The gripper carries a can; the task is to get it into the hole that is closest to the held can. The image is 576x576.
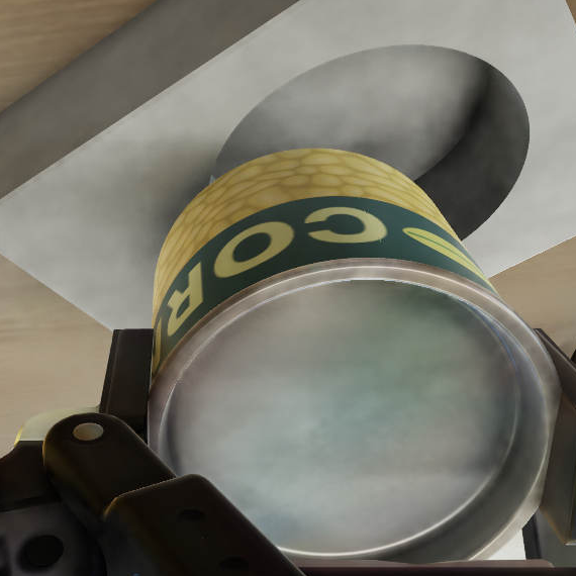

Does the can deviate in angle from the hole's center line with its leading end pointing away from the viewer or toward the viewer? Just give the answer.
away
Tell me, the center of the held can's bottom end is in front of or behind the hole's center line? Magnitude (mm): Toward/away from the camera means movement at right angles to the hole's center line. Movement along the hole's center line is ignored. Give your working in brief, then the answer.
Leading end at [304, 292], hole at [367, 181]
Gap along the axis ≈ 15.4 mm
Pushed straight in, it lands at [290, 239]
Its miss has a component of 31.4 px away from the viewer
Scale that way ≈ 3.09 px/mm
Offset = 31.4 / 3.09 = 10.2 mm
Answer: 10.2 mm behind
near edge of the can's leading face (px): [255, 157]
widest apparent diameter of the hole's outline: 334 px
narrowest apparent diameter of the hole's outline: 222 px
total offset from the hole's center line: 21.9 mm
